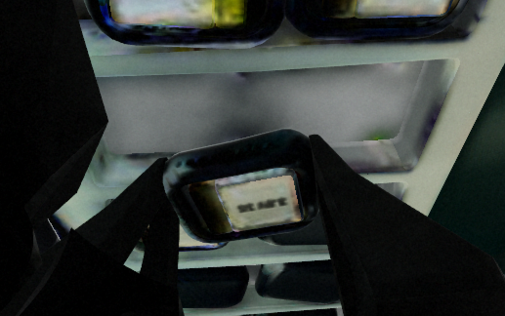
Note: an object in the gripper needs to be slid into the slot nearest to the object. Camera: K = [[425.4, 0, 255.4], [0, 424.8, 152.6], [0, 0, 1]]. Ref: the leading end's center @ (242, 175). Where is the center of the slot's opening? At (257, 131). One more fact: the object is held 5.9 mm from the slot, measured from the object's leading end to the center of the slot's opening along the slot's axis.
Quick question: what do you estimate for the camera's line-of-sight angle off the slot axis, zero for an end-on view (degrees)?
44°
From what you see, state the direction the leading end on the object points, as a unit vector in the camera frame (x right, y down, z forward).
[-0.05, -0.71, 0.71]
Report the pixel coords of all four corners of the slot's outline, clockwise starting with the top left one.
(48, 79), (459, 59), (415, 170), (98, 188)
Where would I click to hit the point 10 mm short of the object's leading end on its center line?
(242, 198)
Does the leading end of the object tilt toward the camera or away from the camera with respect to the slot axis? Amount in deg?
Away, 2°
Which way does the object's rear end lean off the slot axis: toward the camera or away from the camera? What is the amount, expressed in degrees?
Toward, 2°
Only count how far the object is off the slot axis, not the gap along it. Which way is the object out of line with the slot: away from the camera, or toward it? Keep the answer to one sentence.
It is out of line away from the camera.
